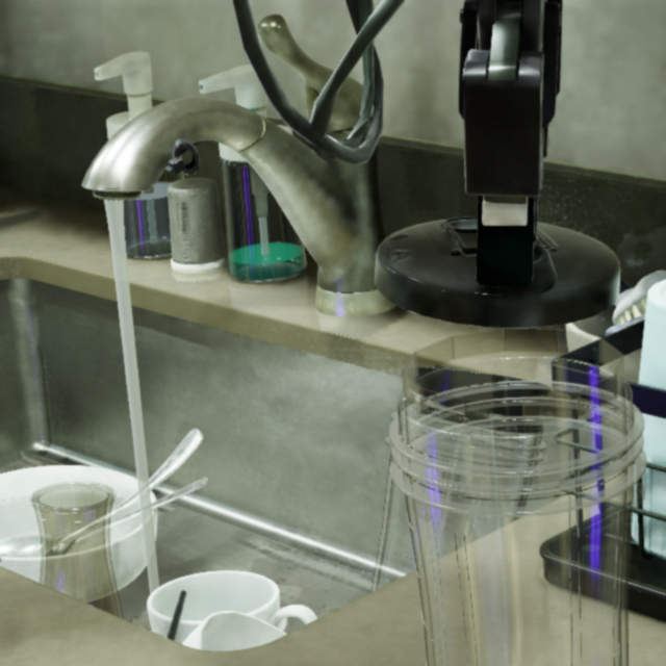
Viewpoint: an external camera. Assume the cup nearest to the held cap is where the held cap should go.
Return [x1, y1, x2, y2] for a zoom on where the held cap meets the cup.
[286, 190, 666, 570]
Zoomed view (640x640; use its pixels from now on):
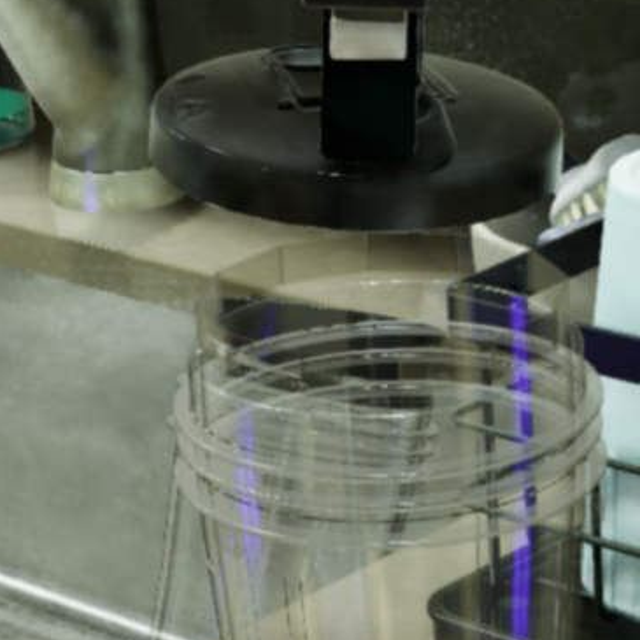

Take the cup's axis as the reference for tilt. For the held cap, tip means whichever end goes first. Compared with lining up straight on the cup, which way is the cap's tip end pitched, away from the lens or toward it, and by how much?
Away from the lens, 2°

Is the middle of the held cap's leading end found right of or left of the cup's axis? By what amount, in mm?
left, 5 mm

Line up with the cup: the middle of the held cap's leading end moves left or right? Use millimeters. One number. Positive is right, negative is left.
5

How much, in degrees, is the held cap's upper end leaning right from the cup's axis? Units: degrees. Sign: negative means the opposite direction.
6

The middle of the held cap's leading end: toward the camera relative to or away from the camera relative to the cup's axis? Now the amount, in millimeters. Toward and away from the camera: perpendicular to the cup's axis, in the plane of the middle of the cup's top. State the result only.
away, 5 mm

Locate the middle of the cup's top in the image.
[381, 290]

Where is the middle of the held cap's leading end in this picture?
[354, 159]

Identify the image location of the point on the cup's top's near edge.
[385, 355]

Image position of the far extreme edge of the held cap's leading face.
[352, 94]

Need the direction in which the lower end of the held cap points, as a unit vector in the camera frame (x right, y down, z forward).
[-0.03, 0.93, 0.36]

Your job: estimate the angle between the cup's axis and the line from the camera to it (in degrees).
70 degrees

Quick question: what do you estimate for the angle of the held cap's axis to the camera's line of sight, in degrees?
71 degrees

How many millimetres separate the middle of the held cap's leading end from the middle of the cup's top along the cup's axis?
31 mm

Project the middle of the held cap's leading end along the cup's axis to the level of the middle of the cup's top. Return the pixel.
[360, 284]

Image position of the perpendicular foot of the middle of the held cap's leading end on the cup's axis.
[375, 165]
